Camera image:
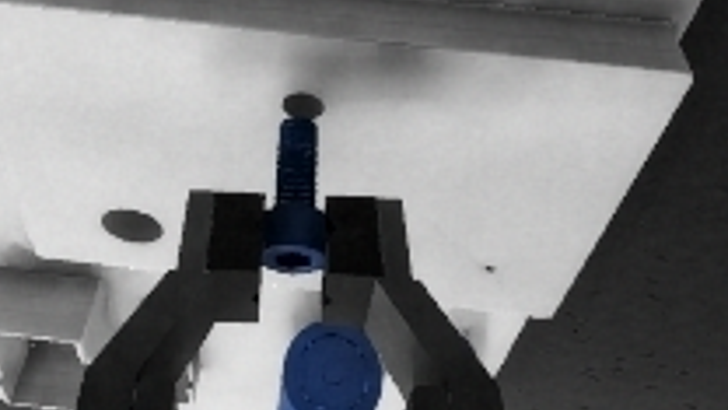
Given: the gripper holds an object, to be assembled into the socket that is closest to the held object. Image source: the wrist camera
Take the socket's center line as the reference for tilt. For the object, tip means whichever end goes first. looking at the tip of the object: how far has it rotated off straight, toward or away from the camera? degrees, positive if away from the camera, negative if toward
-4°
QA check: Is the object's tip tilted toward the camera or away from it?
The tip is tilted 4° toward the camera.
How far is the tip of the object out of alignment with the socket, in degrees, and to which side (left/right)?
4 degrees, left
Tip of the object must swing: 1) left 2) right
2
